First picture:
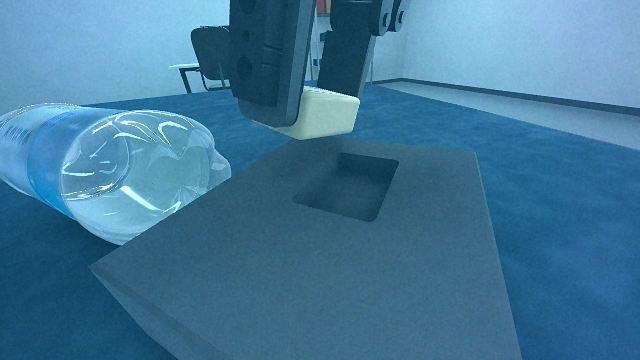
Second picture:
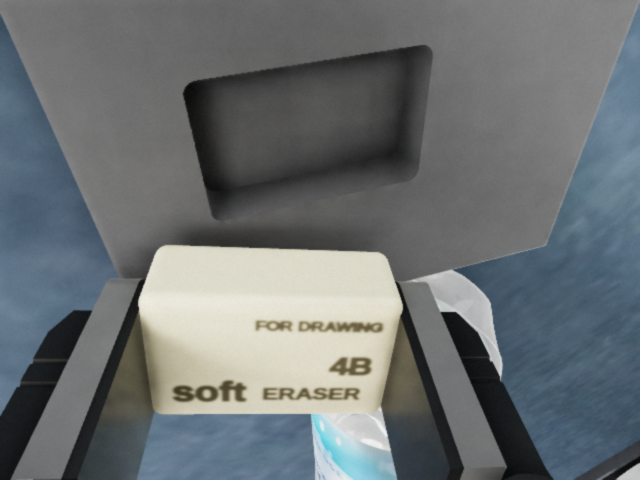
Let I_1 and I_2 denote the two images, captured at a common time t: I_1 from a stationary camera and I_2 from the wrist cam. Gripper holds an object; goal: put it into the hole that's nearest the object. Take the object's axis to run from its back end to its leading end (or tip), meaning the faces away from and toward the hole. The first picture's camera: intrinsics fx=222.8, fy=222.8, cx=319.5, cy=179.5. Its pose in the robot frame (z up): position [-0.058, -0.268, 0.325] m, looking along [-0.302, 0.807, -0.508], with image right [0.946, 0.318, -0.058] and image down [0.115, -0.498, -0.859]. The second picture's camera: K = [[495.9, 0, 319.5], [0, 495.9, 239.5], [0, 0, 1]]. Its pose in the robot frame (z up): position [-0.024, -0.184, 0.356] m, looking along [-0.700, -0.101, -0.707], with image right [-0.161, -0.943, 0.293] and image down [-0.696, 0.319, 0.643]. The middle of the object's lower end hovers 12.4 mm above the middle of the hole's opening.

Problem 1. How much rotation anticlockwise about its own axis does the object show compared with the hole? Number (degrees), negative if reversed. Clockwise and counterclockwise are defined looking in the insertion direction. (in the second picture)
-9

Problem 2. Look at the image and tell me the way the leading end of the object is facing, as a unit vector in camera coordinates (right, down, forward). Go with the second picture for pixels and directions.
[-0.08, -0.53, 0.84]

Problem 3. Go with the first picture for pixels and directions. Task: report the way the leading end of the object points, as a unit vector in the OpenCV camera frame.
[-0.20, 0.89, 0.41]

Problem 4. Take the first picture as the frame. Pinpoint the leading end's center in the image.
(306, 128)

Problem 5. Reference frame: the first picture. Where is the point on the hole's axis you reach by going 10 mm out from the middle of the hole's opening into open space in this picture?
(351, 153)

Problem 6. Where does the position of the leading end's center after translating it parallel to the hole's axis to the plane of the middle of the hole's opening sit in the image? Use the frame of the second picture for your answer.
(258, 258)

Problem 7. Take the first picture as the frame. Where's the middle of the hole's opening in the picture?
(351, 178)

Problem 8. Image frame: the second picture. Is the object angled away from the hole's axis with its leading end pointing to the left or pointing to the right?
right

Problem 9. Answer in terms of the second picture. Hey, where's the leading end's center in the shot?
(272, 302)

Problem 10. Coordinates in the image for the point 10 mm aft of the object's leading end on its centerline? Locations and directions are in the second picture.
(271, 339)

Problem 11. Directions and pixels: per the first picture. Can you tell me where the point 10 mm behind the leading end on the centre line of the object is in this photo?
(310, 104)

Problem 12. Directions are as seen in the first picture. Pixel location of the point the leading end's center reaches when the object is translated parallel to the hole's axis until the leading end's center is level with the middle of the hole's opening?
(308, 154)

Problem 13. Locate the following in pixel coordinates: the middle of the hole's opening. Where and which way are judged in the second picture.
(317, 138)

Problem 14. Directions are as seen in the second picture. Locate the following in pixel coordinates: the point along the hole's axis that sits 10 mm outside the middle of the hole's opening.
(334, 169)

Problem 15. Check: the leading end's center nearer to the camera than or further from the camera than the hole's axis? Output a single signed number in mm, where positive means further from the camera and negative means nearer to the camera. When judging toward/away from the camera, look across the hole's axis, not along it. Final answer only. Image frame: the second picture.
22

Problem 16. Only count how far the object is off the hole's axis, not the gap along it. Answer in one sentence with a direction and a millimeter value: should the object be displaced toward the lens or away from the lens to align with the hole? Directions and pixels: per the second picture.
It should be displaced 22 mm toward the lens.

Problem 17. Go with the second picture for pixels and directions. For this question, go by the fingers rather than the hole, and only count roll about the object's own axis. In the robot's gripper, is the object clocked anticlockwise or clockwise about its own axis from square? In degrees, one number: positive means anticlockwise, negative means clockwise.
-1

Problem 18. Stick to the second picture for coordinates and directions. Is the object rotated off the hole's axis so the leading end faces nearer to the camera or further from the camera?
further

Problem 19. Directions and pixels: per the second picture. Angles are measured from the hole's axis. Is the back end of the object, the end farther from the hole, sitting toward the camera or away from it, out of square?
Toward the camera

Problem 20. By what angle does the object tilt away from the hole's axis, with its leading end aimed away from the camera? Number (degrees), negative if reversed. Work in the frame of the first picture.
-6

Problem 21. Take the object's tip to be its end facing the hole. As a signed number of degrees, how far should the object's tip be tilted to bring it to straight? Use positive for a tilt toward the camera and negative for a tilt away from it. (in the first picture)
-6°

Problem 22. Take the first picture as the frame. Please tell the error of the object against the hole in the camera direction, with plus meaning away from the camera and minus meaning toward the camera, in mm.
+23 mm
